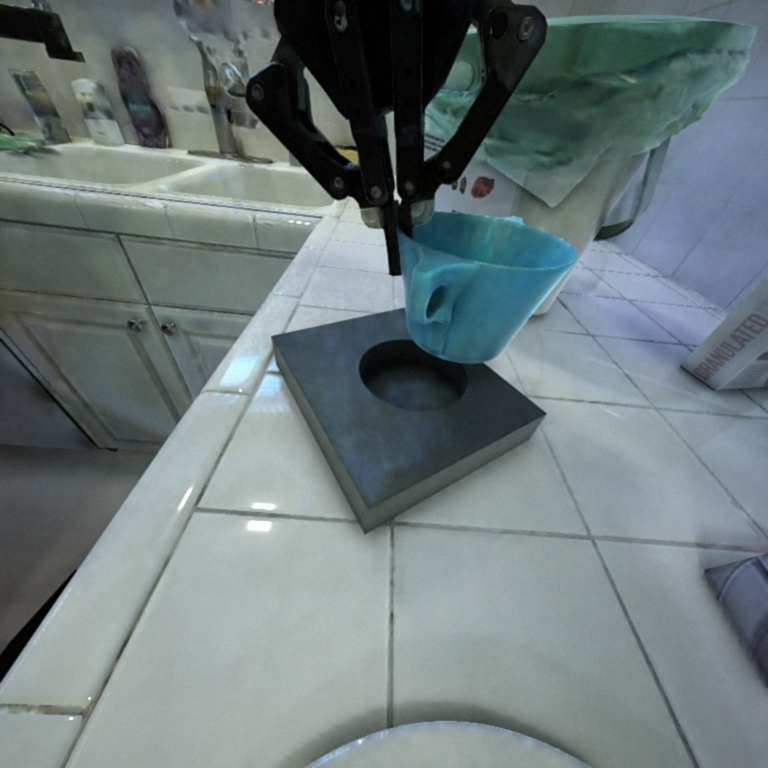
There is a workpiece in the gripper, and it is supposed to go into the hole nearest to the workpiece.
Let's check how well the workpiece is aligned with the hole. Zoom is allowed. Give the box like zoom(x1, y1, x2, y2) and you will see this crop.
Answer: zoom(280, 190, 580, 490)
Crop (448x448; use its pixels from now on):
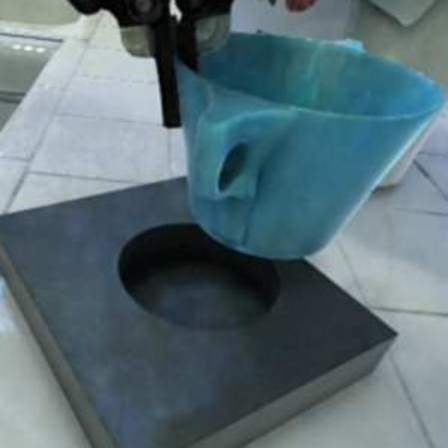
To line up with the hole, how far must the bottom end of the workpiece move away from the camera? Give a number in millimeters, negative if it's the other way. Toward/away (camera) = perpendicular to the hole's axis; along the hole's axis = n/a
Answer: -20
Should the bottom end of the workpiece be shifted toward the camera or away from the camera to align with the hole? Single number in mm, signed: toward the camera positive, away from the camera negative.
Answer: 20
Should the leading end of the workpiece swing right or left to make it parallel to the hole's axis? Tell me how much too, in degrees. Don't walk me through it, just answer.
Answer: 0°
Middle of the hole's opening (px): (199, 269)
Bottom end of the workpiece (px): (260, 216)
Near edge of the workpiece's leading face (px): (253, 257)
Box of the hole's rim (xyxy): [117, 223, 280, 329]
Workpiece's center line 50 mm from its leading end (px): (293, 109)
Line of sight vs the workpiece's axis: 60°
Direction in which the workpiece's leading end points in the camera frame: [-0.10, 0.74, 0.67]
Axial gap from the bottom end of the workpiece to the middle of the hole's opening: 23 mm
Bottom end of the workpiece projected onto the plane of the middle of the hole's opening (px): (248, 255)
